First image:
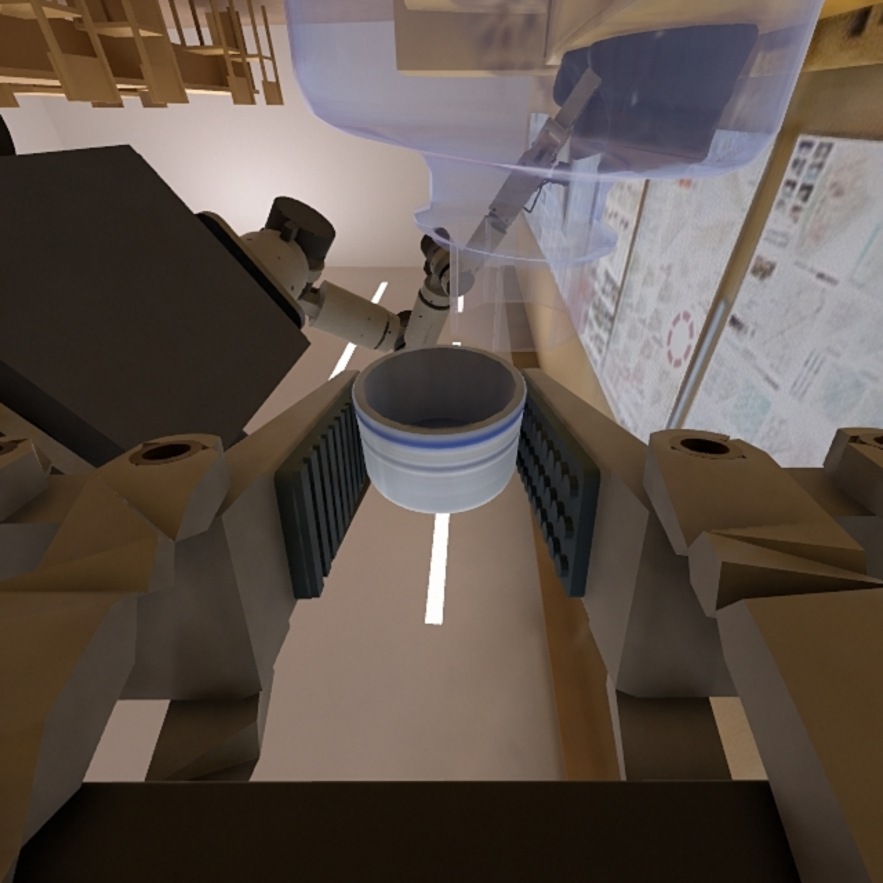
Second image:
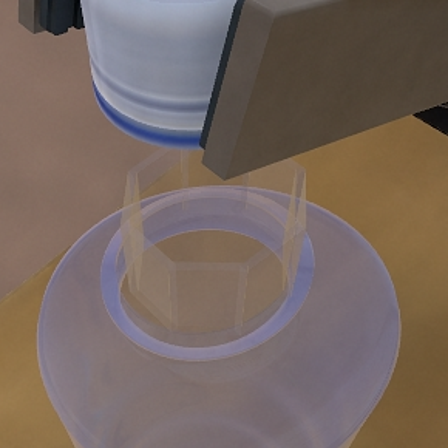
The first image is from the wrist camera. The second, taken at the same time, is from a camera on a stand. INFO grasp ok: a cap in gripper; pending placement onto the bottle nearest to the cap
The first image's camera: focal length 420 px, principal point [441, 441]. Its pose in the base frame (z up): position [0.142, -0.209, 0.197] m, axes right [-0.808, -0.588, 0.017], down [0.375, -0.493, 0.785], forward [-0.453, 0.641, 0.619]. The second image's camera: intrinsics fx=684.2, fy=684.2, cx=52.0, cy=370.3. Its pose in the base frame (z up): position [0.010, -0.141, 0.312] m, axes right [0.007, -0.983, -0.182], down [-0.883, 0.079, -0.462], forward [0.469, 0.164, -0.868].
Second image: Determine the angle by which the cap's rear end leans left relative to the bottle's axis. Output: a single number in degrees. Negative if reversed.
1

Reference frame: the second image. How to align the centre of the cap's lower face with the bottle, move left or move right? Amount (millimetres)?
1.8 mm right

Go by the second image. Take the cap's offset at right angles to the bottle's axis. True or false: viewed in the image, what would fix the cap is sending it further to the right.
True

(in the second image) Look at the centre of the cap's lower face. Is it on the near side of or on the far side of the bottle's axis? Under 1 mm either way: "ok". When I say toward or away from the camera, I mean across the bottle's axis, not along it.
far side

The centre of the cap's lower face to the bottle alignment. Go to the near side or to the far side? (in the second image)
near side

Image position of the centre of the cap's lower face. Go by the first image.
[439, 382]

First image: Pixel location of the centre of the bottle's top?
[514, 323]

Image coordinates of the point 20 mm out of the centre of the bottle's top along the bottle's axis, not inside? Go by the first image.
[506, 404]

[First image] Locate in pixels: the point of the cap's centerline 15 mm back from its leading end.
[440, 441]

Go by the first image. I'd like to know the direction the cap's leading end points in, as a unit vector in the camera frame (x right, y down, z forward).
[-0.02, -0.78, -0.63]

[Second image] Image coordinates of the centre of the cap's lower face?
[203, 68]

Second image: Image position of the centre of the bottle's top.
[213, 198]

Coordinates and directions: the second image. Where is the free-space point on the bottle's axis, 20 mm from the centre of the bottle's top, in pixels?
[216, 87]

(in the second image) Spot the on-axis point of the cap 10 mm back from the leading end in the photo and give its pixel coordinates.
[202, 9]

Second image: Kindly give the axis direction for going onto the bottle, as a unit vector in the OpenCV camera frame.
[0.18, 0.46, 0.87]

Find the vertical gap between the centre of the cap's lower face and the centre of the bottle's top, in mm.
6.9

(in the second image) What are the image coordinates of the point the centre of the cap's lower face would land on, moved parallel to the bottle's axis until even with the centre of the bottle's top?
[202, 104]

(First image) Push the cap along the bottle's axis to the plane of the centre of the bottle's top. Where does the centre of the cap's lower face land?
[438, 349]
